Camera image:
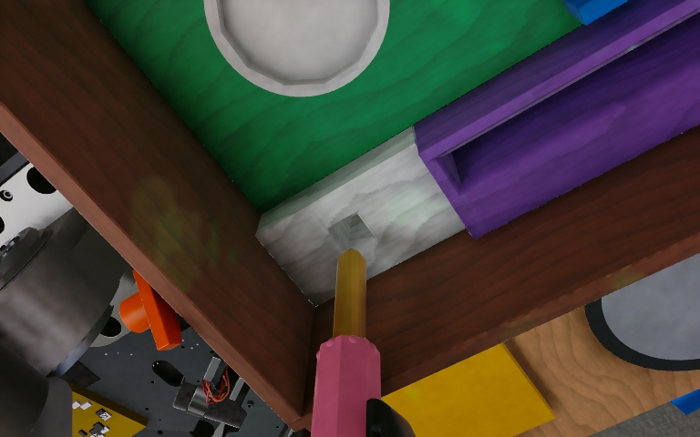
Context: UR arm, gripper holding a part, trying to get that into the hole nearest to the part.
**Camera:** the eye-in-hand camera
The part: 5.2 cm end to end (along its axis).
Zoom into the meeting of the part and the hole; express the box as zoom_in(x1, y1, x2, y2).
zoom_in(250, 160, 460, 370)
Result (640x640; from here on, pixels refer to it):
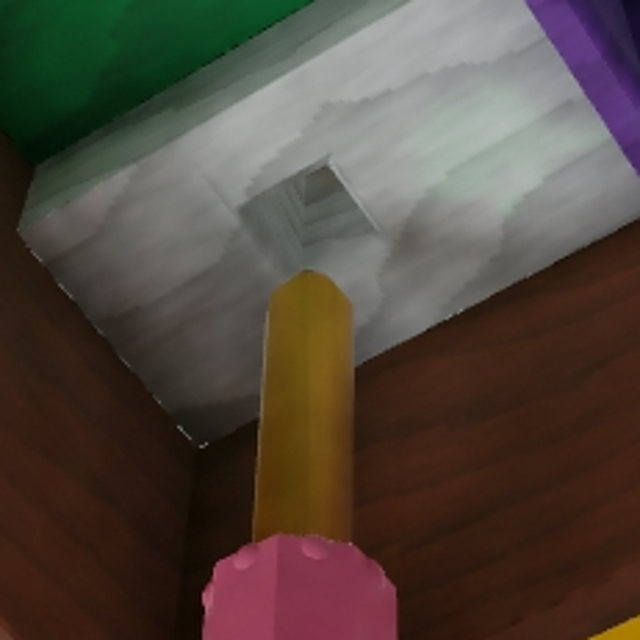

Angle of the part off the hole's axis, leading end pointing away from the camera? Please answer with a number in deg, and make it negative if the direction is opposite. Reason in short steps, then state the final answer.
If it were straight, the part would be seen about 33° from end-on
It's seen about 40° from end-on
Its tail end leans 40 - 33 = 7° away from the camera, so its leading end points toward the camera
Final answer: -7

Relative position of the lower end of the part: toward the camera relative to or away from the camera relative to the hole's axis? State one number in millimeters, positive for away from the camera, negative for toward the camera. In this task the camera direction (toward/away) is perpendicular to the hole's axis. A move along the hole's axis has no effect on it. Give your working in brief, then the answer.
Leading end at (310, 285), hole at (314, 226)
Gap along the axis ≈ 8.9 mm
Pushed straight in, it lands at (313, 222)
Its miss has a component of 3.6 px toward the camera
Scale that way ≈ 11.17 px/mm
Offset = 3.6 / 11.17 = 0.3 mm
Final answer: -0.3
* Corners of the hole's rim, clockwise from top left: (239, 212), (329, 161), (388, 240), (298, 288)
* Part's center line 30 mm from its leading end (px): (299, 605)
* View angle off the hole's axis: 31°
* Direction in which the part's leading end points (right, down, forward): [0.02, -0.60, 0.80]
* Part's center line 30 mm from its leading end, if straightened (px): (300, 559)
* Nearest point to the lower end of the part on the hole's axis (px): (311, 288)
